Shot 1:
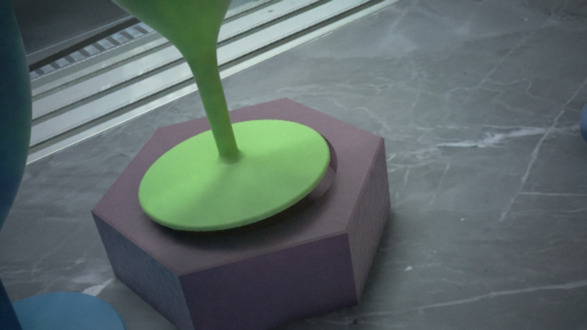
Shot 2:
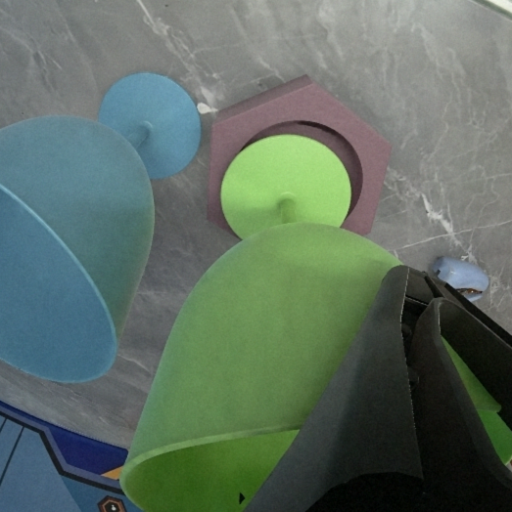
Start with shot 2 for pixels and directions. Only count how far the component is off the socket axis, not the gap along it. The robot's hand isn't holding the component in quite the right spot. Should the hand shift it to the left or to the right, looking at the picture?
It should shift it to the right.
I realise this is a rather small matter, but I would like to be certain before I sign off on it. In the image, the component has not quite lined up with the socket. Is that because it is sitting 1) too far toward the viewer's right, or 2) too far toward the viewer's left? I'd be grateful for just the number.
2
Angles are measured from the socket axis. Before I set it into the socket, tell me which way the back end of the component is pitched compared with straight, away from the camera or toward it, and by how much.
Toward the camera by 4°
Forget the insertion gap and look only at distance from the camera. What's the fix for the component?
Move it toward the camera.
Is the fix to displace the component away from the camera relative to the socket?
No
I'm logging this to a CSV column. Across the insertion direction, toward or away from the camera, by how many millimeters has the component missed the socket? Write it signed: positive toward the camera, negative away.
-4
